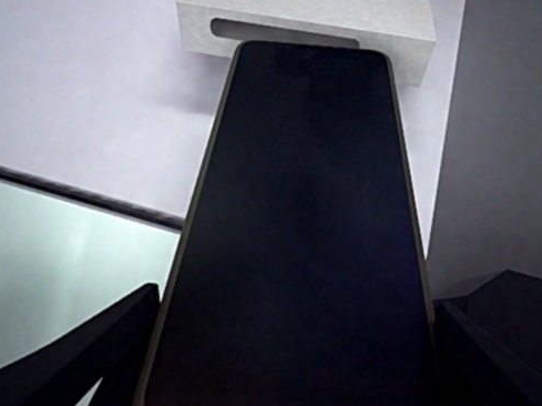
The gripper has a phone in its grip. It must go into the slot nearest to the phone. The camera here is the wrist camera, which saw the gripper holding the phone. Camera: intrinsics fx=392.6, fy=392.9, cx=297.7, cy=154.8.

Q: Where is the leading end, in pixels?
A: (313,48)
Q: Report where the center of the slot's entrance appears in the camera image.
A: (284,37)
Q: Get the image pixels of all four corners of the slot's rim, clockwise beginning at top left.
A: (209,16), (361,40), (357,58), (210,35)
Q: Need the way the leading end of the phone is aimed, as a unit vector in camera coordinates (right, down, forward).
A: [0.06, -0.74, 0.67]
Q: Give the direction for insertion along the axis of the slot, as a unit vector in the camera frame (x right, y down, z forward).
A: [0.16, -0.69, 0.71]
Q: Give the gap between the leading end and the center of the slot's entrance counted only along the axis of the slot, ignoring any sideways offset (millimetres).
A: 8.4 mm
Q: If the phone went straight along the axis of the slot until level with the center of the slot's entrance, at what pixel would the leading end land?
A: (315,40)
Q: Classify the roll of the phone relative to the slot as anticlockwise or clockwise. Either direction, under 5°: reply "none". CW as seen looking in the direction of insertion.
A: none
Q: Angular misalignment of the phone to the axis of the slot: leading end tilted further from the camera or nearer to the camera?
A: Nearer
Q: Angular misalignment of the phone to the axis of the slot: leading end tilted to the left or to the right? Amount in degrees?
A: Left, 6.6°
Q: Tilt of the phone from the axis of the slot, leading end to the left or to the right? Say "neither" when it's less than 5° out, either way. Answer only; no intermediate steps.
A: Left
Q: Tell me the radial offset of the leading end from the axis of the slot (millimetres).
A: 16.8 mm
